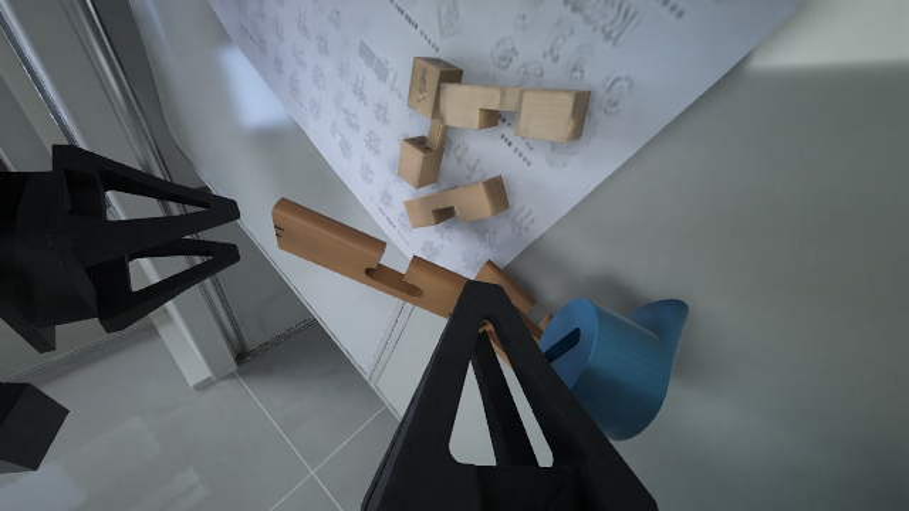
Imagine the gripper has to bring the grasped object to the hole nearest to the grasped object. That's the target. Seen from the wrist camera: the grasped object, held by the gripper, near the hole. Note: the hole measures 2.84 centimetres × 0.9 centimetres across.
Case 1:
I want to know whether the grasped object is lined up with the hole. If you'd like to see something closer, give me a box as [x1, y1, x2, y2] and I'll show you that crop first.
[280, 61, 730, 511]
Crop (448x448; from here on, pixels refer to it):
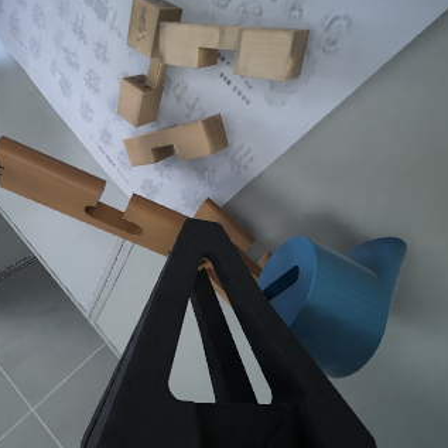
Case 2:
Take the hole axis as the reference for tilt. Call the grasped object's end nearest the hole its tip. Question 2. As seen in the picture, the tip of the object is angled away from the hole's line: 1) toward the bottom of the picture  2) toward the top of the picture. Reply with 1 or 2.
2
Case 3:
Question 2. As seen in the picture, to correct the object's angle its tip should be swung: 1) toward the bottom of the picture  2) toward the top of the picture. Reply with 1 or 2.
1
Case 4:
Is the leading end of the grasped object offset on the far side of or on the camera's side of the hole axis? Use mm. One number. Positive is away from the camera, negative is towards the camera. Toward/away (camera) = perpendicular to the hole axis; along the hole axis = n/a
0
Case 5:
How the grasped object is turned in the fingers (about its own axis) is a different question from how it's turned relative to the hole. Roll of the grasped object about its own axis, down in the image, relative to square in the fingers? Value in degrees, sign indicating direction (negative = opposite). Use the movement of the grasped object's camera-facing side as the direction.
1.8
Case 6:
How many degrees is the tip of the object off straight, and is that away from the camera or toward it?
4.1°, away from the camera
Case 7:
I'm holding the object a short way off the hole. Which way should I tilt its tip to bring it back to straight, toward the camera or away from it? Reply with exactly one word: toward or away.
toward
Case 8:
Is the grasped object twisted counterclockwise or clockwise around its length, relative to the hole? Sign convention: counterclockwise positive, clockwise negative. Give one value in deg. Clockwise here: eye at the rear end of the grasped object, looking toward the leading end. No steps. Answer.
-7.9
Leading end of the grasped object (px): [212, 253]
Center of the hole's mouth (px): [278, 286]
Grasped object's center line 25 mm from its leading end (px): [158, 229]
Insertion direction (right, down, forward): [0.89, 0.46, 0.03]
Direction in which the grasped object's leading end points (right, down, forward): [0.91, 0.40, 0.11]
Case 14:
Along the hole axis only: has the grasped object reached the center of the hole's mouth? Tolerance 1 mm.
No
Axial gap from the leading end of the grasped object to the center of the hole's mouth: 32 mm
